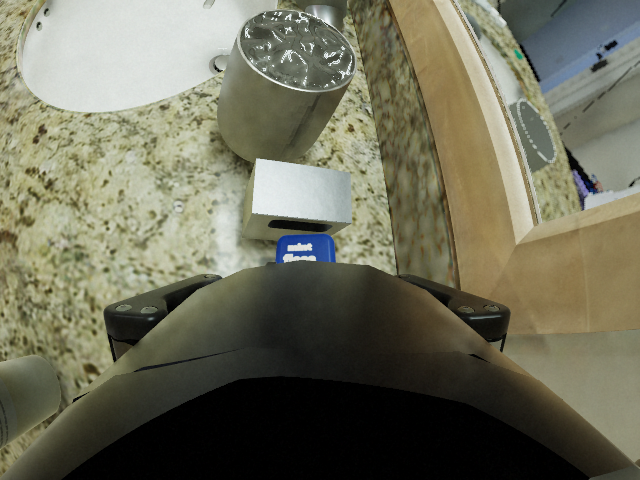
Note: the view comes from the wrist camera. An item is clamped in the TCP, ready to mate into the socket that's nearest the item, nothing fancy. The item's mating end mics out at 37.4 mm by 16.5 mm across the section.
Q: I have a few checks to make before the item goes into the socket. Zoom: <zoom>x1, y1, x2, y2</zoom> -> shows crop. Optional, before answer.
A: <zoom>220, 150, 380, 310</zoom>
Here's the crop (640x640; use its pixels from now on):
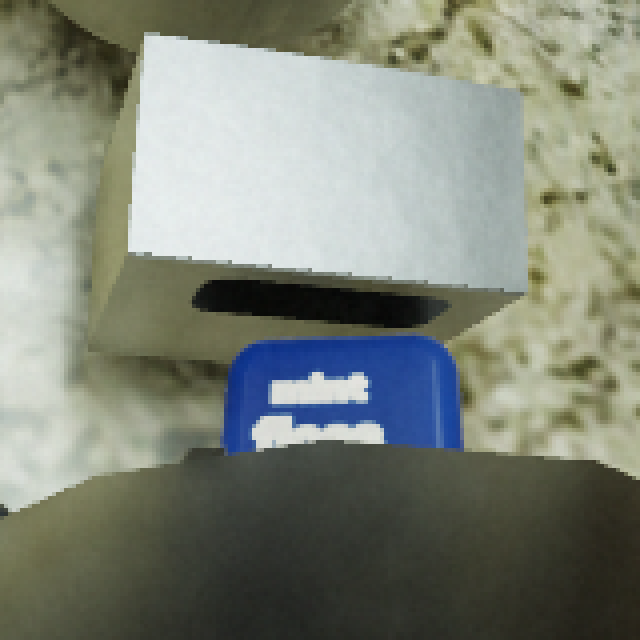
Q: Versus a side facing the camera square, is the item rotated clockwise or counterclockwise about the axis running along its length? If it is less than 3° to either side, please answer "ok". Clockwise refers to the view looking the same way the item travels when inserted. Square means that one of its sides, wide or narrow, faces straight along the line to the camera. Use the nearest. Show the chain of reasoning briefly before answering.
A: Across its leading end, its midline runs from (249, 353) to (441, 347)
Square to the camera, that would run from (248, 348) to (441, 352)
So it's rolled about 6° counterclockwise
Answer: Counterclockwise
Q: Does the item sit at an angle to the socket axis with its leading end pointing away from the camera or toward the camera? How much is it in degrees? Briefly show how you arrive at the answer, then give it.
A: If it were straight, the item would be seen about 77° from end-on
It's seen about 63° from end-on
Its rear end leans 77 - 63 = 14° toward the camera, so its leading end points away from the camera
Answer: Away, 14°
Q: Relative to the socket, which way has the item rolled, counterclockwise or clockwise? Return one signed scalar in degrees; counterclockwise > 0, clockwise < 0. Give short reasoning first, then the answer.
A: Across its leading end, its midline runs from (249, 353) to (441, 347)
Matched to the socket, that would run from (250, 335) to (435, 364)
So it's rolled about 23° counterclockwise
Answer: 23
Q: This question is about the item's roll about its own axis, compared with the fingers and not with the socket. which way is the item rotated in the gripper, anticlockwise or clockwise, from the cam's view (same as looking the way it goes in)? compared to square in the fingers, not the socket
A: anticlockwise
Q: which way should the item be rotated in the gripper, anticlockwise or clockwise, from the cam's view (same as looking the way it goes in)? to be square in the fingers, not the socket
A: clockwise
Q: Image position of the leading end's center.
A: (345, 350)
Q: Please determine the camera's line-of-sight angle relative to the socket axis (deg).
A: 75°
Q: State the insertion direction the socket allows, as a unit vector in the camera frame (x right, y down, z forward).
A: [0.00, -0.98, 0.22]
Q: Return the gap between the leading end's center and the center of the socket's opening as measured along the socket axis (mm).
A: 9.3 mm
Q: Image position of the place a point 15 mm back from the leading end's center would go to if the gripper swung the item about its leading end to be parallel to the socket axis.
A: (343, 443)
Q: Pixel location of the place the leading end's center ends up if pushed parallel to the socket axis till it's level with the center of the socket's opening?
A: (345, 294)
